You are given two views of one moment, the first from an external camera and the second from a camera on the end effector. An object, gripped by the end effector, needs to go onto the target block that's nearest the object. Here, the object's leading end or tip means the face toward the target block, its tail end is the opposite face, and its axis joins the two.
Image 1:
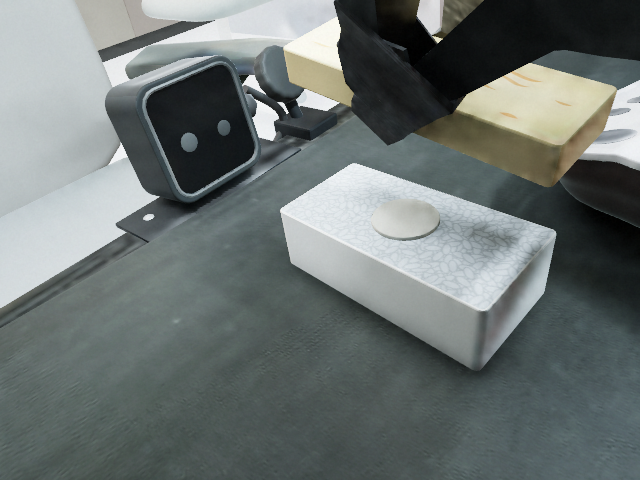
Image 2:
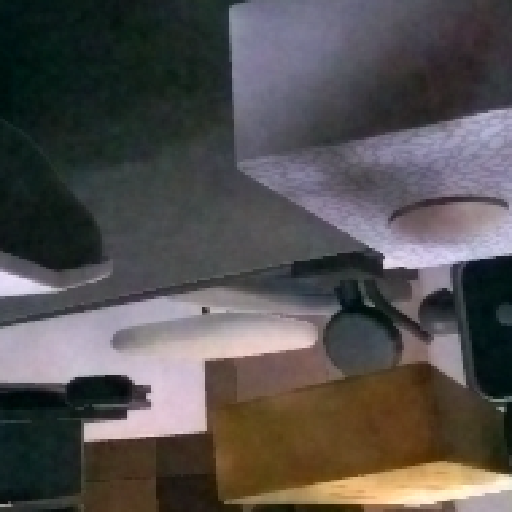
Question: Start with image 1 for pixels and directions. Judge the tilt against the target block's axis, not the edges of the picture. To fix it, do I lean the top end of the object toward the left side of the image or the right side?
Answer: Left side
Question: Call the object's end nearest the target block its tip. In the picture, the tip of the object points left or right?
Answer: left
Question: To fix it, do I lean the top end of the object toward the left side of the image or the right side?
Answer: Left side
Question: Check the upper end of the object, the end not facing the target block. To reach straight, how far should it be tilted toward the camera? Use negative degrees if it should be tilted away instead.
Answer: -9°
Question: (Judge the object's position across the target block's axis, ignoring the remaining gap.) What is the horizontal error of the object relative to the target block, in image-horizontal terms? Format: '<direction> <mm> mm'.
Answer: right 6.0 mm
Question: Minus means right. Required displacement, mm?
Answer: 6.0 mm
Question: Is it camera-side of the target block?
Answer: No.
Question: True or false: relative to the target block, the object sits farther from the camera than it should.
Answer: True
